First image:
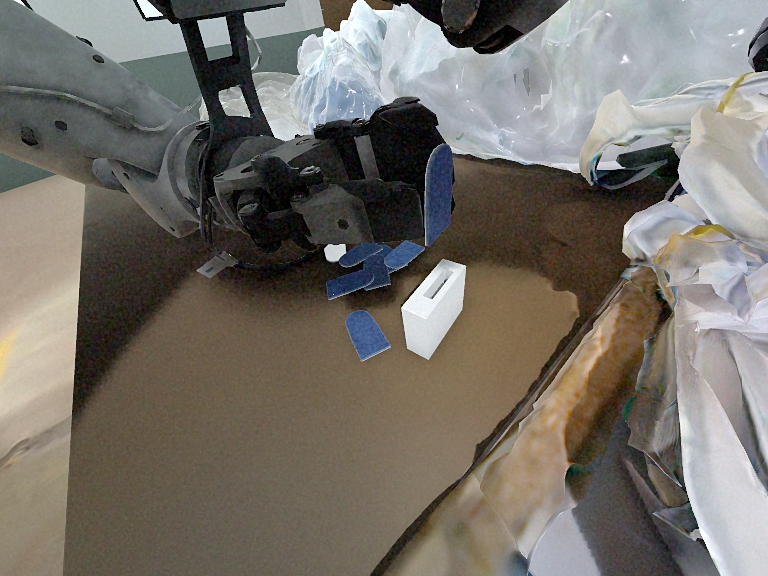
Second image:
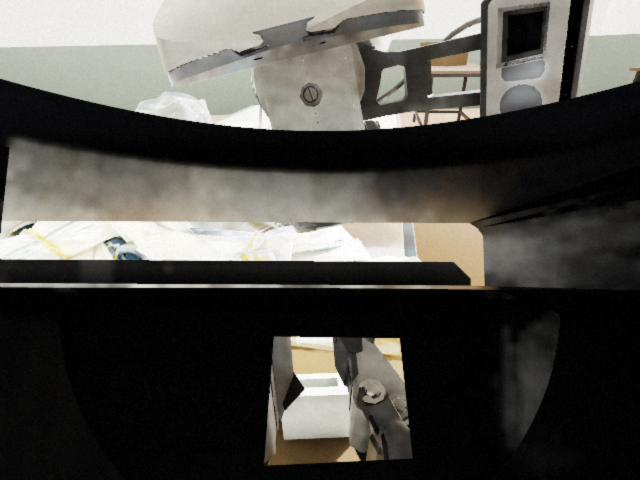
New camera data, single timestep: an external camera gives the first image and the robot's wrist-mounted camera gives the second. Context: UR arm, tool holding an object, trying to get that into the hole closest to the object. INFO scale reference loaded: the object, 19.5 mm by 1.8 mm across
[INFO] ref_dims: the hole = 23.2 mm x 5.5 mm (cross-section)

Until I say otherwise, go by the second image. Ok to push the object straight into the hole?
Yes. It's lined up and straight, so push it straight in.
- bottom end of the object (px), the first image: x=438, y=234
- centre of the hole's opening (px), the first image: x=438, y=283
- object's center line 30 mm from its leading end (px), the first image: x=439, y=166
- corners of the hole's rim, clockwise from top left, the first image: x=444, y=268, x=453, y=272, x=432, y=299, x=422, y=295
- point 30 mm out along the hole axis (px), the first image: x=438, y=234
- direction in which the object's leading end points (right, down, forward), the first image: [0.13, 0.69, 0.71]
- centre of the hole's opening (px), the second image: x=316, y=382
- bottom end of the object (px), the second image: x=315, y=341
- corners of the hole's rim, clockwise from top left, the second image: x=294, y=379, x=337, y=377, x=338, y=386, x=294, y=388
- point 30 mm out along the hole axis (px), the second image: x=314, y=342
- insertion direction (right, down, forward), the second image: [0.02, 0.88, 0.48]
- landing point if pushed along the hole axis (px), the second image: x=316, y=383
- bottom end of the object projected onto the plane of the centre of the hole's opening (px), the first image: x=438, y=283
